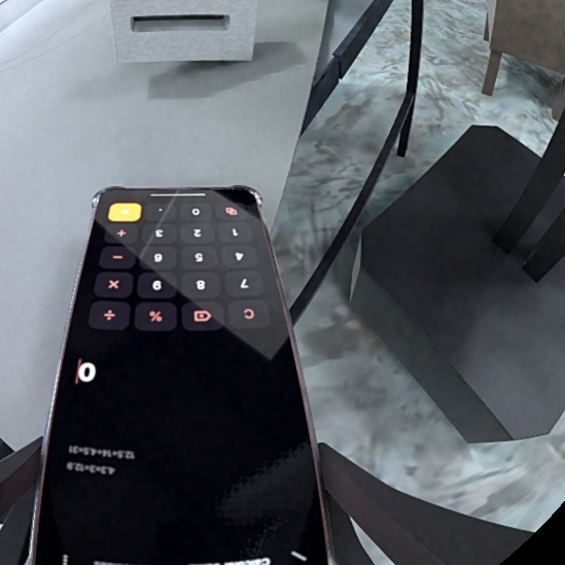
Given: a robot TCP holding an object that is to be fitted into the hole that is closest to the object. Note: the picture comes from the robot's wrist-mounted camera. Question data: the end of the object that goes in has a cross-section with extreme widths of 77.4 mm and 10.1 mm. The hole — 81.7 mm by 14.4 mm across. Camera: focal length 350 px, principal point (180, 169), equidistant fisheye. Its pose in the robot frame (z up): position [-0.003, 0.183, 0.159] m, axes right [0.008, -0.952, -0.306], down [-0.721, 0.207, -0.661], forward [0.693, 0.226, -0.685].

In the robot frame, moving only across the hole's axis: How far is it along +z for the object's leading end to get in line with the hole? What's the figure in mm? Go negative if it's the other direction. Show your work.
Move right ≈ 11.2 mm, along [0.06, -0.97, -0.23]
Move farther from the camera ≈ -18.2 mm, along [-0.01, 0.23, -0.97]
z: 11.2 × -0.23 + -18.2 × -0.97 = 15.1 mm
So: 15.1

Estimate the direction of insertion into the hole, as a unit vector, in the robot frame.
[1.00, 0.06, 0.00]

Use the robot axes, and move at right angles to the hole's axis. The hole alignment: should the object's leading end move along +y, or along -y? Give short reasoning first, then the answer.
Move right ≈ 11.2 mm, along [0.06, -0.97, -0.23]
Move farther from the camera ≈ -18.2 mm, along [-0.01, 0.23, -0.97]
y: 11.2 × -0.97 + -18.2 × 0.23 = -15.0 mm
So: -y

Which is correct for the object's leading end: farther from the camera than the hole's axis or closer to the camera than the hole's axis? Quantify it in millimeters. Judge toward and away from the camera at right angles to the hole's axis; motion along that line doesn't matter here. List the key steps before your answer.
Leading end at (177, 192), hole at (180, 22)
Gap along the axis ≈ 164.9 mm
Pushed straight in, it lands at (168, 43)
Its miss has a component of 19.7 px farther from the camera
Scale that way ≈ 1.09 px/mm
Offset = 19.7 / 1.09 = 18.1 mm
So: 18.1 mm farther

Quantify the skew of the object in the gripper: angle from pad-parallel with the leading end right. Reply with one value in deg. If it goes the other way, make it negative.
-2

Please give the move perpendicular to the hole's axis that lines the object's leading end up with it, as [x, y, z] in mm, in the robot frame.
[0.9, -15.0, 15.1]

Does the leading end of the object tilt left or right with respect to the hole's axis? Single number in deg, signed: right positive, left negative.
1

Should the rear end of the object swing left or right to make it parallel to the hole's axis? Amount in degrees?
1 deg right

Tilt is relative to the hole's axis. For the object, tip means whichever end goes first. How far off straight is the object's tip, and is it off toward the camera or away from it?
10°, away from the camera

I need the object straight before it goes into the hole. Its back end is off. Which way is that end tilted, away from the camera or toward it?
Toward the camera.

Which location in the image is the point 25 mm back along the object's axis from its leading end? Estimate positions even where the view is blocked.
(177, 229)

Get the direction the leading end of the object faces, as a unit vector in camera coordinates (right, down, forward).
[-0.01, -0.57, 0.82]
